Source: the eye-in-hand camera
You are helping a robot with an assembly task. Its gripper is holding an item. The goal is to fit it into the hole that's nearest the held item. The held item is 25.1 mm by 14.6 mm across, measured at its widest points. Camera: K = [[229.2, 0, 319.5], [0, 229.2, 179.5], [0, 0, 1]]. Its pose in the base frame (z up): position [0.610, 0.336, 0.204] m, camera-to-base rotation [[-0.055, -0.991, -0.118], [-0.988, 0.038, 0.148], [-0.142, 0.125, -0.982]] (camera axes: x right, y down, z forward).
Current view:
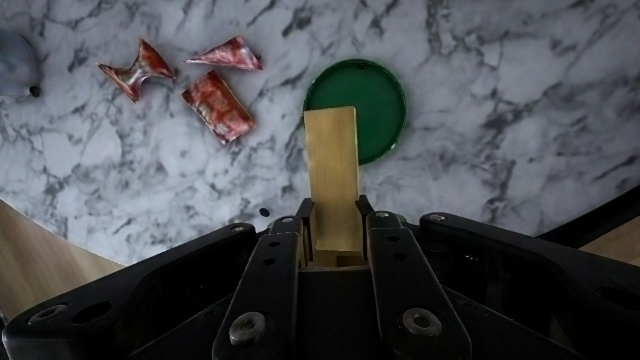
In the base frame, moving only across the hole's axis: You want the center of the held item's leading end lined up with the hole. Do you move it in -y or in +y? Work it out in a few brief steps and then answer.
Move right ≈ 8.9 mm, along [0.02, -1.00, -0.05]
Move away from the camera ≈ 7.3 mm, along [0.32, 0.05, -0.95]
y: 8.9 × -1.0 + 7.3 × 0.05 = -8.5 mm
Answer: -y
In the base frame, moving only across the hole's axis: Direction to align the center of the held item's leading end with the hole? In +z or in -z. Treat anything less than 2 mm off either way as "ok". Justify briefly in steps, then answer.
Move right ≈ 8.9 mm, along [0.02, -1.00, -0.05]
Move away from the camera ≈ 7.3 mm, along [0.32, 0.05, -0.95]
z: 8.9 × -0.05 + 7.3 × -0.95 = -7.4 mm
Answer: -z
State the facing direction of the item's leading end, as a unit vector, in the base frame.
[-1.00, -0.01, -0.07]
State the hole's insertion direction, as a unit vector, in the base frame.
[-0.95, 0.00, -0.32]
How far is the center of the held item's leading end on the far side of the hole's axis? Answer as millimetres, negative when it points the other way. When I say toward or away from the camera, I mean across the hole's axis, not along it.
-7.3
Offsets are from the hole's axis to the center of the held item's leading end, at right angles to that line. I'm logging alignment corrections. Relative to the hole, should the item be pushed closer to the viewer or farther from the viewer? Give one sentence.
It should be pushed farther from the viewer.
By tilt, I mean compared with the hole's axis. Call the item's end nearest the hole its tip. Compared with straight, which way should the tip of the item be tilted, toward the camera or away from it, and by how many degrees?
Away from the camera, 14°
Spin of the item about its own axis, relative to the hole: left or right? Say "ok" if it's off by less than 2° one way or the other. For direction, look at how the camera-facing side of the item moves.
left
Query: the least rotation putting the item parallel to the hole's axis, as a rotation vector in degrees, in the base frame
[0, -14, -1]
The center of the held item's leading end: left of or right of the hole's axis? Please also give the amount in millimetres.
left, 8.9 mm
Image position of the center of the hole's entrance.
[355, 264]
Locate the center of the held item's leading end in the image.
[339, 244]
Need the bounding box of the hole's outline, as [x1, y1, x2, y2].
[334, 255, 377, 275]
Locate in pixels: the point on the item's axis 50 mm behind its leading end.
[333, 159]
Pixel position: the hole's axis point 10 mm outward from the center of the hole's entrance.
[355, 252]
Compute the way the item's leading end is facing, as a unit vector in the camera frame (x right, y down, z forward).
[0.08, 0.98, 0.19]
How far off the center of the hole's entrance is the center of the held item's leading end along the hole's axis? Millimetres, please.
23.4 mm
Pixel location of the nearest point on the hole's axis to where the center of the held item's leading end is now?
[354, 235]
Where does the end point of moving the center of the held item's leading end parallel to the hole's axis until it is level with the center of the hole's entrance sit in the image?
[341, 273]
